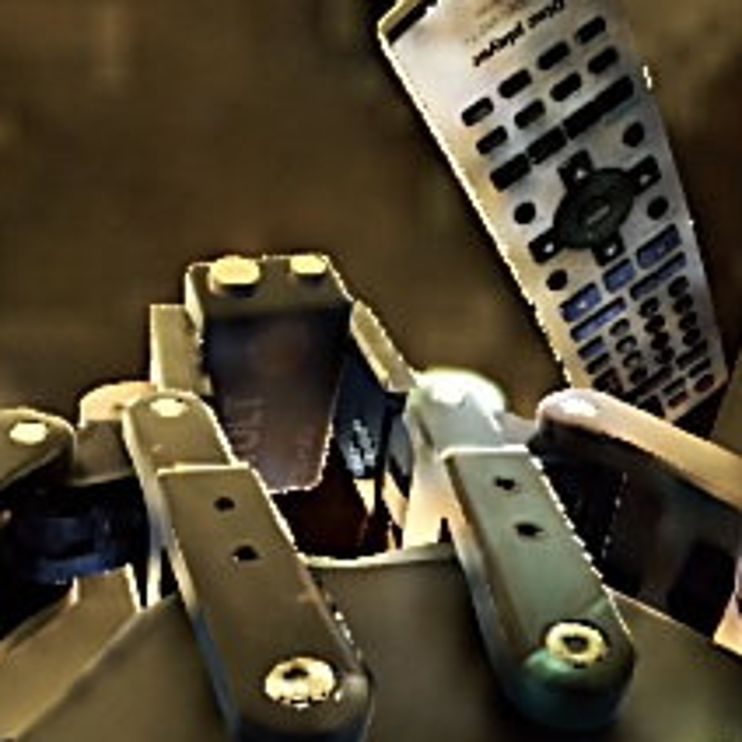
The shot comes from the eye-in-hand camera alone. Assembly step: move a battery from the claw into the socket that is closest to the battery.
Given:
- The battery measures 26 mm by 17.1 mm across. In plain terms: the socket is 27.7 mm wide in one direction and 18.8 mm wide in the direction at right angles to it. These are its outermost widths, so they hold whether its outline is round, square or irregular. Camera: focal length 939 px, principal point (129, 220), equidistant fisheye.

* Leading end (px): (247, 467)
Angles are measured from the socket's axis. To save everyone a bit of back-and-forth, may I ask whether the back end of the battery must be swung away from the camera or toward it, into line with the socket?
Toward
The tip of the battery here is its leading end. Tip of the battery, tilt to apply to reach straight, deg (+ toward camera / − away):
-4°
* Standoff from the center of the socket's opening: 18.6 mm
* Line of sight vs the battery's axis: 44 degrees
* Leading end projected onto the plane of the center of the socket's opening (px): (238, 523)
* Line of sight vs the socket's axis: 37 degrees
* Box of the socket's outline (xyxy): [251, 499, 399, 588]
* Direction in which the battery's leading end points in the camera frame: [-0.01, 0.85, 0.52]
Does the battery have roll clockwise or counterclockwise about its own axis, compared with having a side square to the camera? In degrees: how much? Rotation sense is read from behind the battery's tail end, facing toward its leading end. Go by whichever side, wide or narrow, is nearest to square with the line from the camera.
Counterclockwise, 19 degrees
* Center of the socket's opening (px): (324, 542)
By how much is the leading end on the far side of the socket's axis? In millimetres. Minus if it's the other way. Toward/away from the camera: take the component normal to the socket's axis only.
0.5
